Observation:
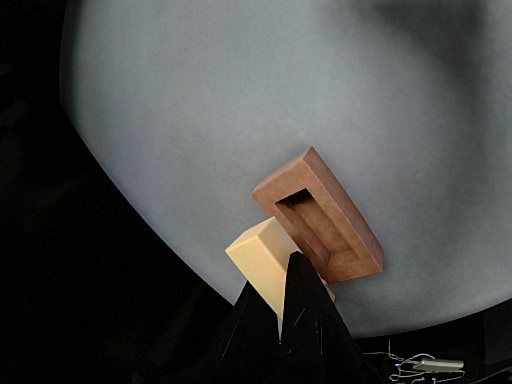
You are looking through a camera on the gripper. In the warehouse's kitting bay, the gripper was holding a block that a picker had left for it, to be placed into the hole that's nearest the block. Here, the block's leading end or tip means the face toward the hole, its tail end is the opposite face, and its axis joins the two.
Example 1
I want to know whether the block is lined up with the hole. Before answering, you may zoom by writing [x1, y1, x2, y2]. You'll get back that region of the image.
[200, 150, 400, 350]
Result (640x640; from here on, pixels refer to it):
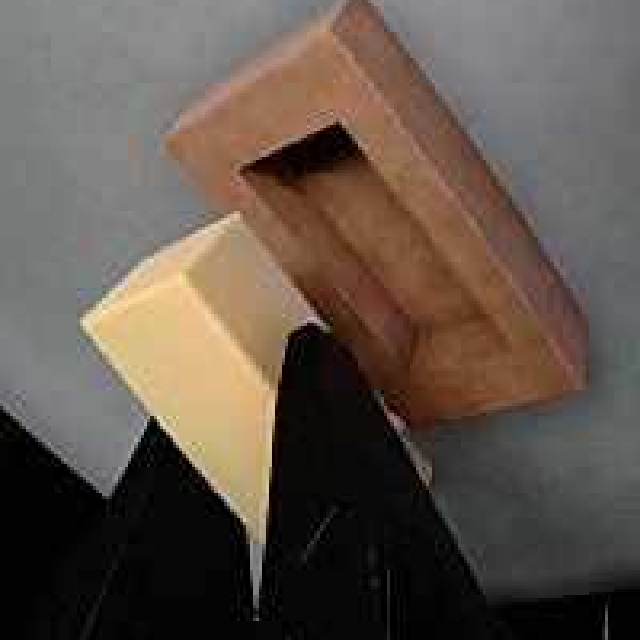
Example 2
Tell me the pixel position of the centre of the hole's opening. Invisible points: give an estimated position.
[383, 266]
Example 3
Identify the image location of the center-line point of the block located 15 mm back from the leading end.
[262, 423]
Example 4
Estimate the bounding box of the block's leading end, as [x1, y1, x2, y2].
[148, 210, 430, 490]
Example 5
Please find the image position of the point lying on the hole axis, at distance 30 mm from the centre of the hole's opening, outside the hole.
[333, 381]
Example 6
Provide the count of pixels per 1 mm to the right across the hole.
5.0
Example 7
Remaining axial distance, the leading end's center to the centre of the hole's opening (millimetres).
29.6 mm
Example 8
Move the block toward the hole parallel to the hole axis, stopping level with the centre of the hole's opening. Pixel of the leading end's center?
[346, 258]
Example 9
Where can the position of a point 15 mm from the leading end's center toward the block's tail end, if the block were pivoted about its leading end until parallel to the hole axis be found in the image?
[257, 436]
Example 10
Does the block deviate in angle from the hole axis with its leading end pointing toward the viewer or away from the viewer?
Away
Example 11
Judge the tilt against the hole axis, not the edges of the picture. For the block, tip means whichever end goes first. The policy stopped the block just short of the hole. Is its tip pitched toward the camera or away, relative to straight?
Its tip is pitched away from the camera.
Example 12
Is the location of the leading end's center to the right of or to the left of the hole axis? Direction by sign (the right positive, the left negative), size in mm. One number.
-7.2
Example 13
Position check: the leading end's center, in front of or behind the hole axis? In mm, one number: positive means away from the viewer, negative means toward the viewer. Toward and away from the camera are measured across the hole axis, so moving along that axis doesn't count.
2.0
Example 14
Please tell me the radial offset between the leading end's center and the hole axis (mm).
7.5
